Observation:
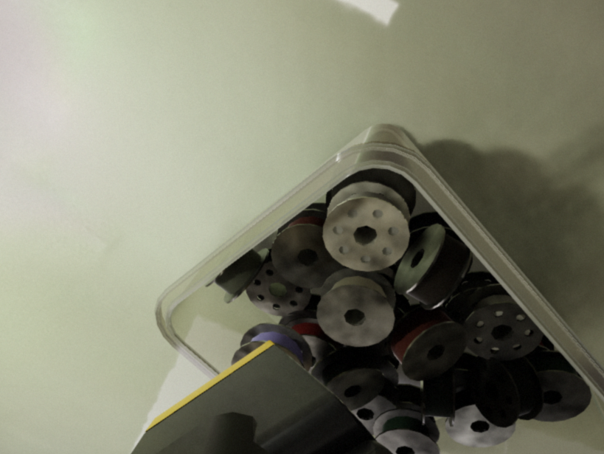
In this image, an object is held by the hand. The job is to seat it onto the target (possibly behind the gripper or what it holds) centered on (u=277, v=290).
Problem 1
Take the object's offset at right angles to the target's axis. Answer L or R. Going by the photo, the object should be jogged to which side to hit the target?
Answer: L
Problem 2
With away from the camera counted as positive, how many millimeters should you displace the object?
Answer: -4 mm
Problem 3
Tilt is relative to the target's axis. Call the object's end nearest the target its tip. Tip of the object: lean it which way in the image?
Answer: Left
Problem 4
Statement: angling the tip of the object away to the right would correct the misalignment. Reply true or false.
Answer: false
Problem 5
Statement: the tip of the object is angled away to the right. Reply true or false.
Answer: true
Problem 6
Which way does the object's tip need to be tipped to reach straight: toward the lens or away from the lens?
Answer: Toward the lens, by 4°.
